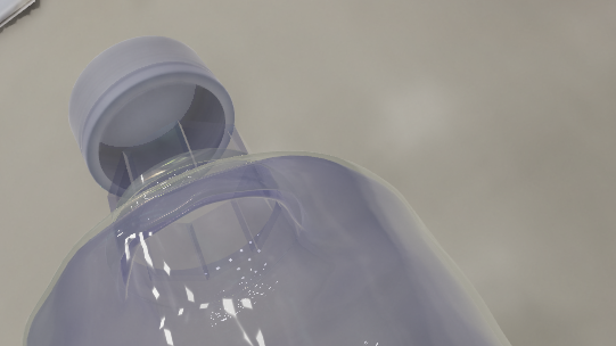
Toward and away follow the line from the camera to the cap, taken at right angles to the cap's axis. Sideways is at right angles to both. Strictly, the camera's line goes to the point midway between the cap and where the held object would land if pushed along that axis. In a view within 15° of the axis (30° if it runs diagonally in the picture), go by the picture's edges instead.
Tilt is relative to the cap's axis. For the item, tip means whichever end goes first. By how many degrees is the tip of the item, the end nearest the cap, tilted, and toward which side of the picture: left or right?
9° to the right
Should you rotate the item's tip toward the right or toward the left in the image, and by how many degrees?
Toward the left, 9°
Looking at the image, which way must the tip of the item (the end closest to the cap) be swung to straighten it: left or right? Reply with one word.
left
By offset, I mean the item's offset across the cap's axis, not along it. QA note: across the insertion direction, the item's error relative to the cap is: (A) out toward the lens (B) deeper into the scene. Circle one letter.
A
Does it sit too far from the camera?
No.
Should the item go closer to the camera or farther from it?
Farther
